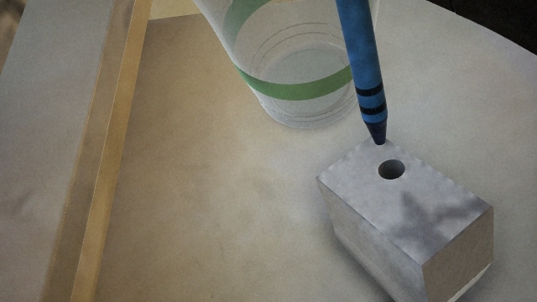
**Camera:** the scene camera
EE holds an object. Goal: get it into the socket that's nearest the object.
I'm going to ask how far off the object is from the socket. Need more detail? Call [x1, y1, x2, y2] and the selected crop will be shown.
[290, 20, 470, 200]
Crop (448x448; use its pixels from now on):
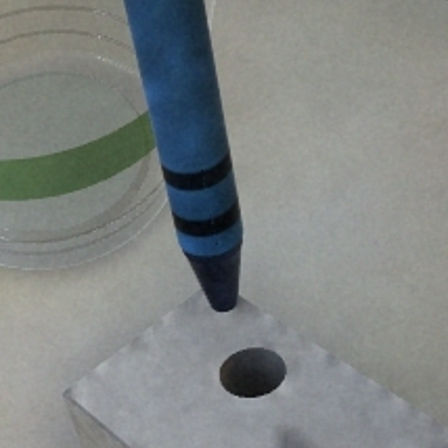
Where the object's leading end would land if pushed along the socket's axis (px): (237, 363)
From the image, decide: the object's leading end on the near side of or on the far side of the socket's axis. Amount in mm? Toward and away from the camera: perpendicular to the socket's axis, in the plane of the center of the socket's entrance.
2 mm to the far side
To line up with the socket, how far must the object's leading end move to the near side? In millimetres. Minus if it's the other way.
2
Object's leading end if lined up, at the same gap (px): (239, 312)
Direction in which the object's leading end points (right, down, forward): [0.30, 0.67, 0.68]
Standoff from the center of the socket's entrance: 12 mm
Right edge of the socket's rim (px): (285, 365)
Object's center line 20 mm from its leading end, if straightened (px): (197, 186)
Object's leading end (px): (224, 304)
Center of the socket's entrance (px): (252, 372)
